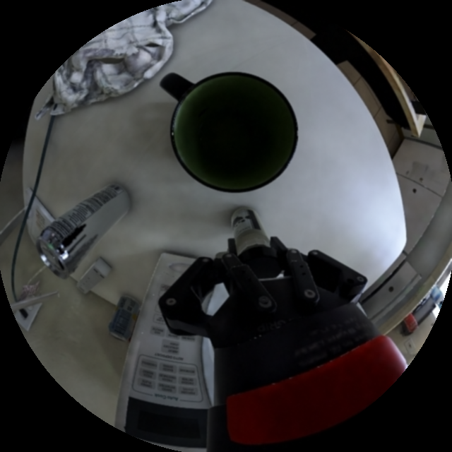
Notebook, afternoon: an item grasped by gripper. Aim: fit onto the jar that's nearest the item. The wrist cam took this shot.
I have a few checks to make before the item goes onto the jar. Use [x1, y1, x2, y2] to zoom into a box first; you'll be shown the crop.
[200, 180, 310, 290]
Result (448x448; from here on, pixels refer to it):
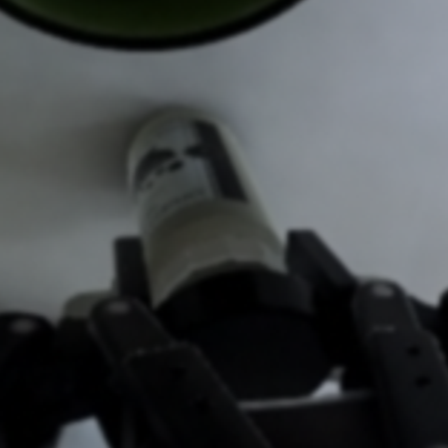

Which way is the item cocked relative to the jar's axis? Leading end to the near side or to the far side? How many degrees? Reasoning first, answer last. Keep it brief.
If it were straight, the item would be seen about 46° from end-on
It's seen about 52° from end-on
Its rear end leans 52 - 46 = 6° to the far side, so its leading end points to the near side
Answer: 6° to the near side

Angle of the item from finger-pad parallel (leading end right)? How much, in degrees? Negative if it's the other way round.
0

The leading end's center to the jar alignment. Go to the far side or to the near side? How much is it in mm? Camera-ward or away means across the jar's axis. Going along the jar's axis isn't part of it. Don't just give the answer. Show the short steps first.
Leading end at [234, 335], jar at [226, 312]
Gap along the axis ≈ 20.6 mm
Pushed straight on, it lands at [219, 281]
Its miss has a component of 32.0 px to the near side
Scale that way ≈ 2.8 px/mm
Offset = 32.0 / 2.8 = 11.4 mm
Answer: 11.4 mm to the far side

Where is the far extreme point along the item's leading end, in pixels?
[247, 385]

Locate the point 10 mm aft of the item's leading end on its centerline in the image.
[241, 369]

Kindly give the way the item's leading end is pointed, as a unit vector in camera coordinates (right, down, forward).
[-0.03, -0.61, 0.79]

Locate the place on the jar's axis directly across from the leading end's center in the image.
[241, 367]

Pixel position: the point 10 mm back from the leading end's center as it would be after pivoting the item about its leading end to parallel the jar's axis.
[242, 366]
